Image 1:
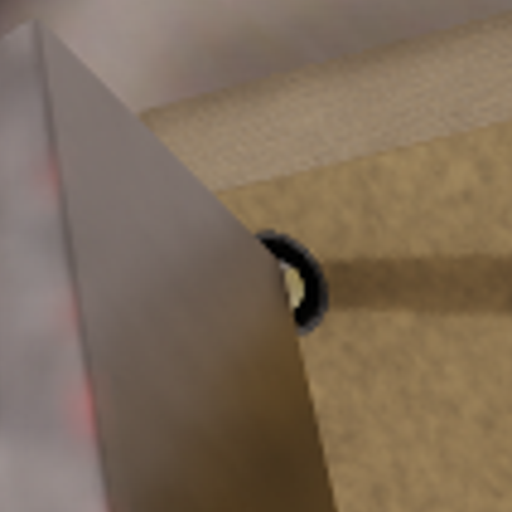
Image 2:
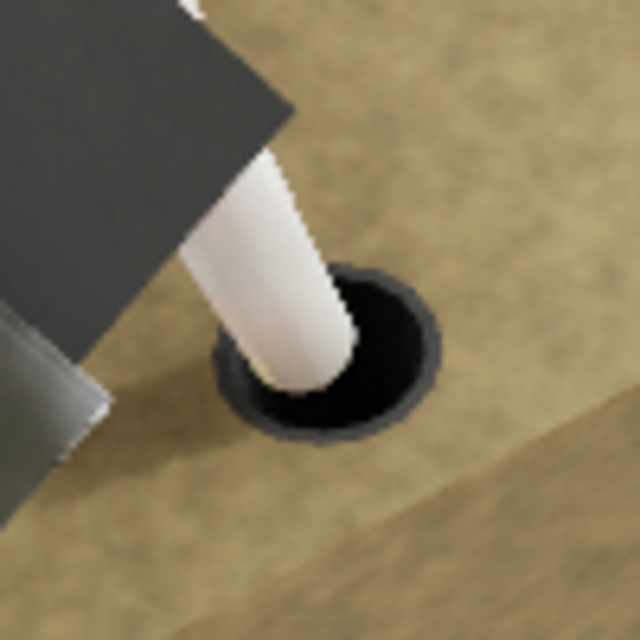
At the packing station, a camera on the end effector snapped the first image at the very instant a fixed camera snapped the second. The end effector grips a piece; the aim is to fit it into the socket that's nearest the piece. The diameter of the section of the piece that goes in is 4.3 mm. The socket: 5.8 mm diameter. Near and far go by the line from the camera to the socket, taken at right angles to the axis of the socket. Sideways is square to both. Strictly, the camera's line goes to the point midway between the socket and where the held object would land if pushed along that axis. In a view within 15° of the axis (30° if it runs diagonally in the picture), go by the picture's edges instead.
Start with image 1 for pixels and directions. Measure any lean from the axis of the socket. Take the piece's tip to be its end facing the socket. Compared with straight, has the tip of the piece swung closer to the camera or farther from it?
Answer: farther
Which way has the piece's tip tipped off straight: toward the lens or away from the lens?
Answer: Away from the lens, by 15.8°.
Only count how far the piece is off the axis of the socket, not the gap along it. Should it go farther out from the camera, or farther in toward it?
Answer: Farther out from the camera, 0.8 mm.
